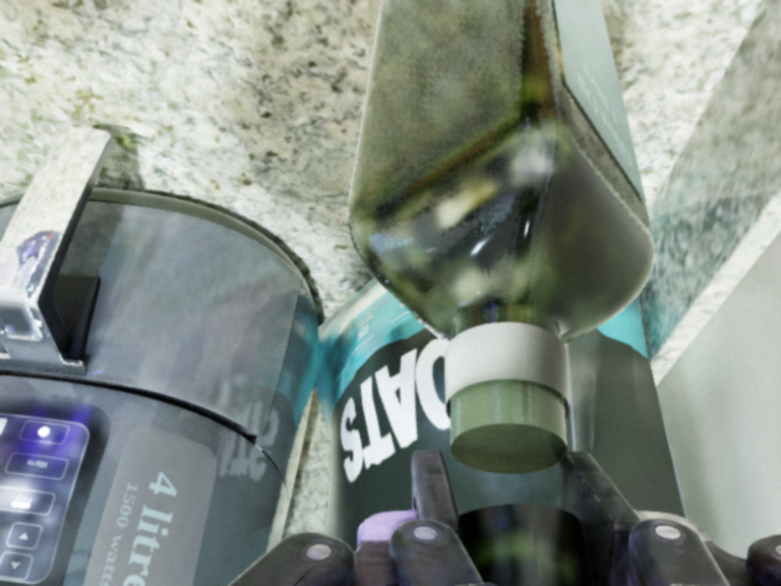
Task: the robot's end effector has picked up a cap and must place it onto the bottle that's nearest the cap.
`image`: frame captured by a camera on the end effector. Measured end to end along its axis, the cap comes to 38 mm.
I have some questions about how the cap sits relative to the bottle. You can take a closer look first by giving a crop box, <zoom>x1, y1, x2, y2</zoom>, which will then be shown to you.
<zoom>400, 316, 670, 586</zoom>
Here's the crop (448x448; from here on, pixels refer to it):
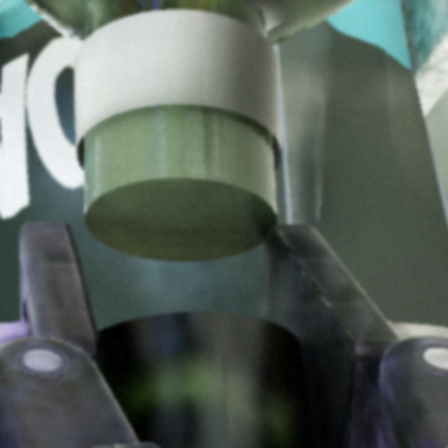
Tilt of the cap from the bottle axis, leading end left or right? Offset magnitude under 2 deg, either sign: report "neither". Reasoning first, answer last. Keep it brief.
Leading end at (183, 359)
10 mm back along its center line: (193, 437)
If it were straight, that would be at (186, 438)
The difference has a component of 6.7 px right
At about 8.01 px/mm, that's 6.7 / 8.01 = 0.8 mm
Its back end leans asin(0.8 / 10) = 5° that way, so its leading end points left
=> left
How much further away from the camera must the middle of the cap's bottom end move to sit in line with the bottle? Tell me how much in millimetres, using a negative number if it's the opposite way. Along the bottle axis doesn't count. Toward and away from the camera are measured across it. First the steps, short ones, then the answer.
Leading end at (183, 359), bottle at (179, 222)
Gap along the axis ≈ 19.6 mm
Pushed straight on, it lands at (179, 221)
Its miss has a component of 0.9 px toward the camera
Scale that way ≈ 3.09 px/mm
Offset = 0.9 / 3.09 = 0.3 mm
=> +0.3
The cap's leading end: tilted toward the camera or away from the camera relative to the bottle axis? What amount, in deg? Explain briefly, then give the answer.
If it were straight, the cap would be seen about 71° from end-on
It's seen about 69° from end-on
Its back end leans 71 - 69 = 2° toward the camera, so its leading end points away from the camera
=> away, 2 deg
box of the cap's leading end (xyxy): [68, 311, 301, 400]
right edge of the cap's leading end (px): (301, 352)
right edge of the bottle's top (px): (278, 223)
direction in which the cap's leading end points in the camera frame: [0.00, -0.76, 0.65]
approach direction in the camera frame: [0.08, -0.78, 0.62]
